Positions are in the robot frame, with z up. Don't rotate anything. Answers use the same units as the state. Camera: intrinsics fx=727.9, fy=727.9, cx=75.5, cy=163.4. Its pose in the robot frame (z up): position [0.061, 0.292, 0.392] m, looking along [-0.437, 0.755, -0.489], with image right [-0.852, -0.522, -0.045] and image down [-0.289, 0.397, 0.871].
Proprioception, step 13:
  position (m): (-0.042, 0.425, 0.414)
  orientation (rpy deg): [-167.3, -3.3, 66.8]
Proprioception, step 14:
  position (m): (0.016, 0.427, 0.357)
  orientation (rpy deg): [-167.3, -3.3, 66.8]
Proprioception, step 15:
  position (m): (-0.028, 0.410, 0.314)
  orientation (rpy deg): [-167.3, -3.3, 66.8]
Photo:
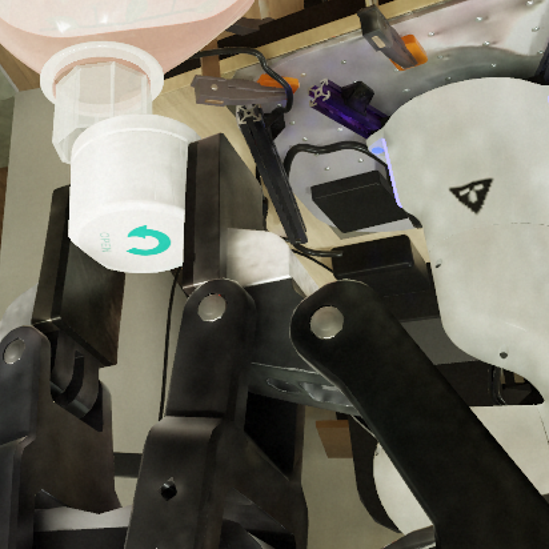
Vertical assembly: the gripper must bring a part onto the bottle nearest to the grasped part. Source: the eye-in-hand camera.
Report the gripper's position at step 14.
(0.016, 0.427, 0.357)
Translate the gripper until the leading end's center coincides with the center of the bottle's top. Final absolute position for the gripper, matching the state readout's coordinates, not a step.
(-0.027, 0.424, 0.306)
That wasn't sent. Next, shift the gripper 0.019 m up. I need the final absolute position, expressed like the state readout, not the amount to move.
(-0.028, 0.410, 0.333)
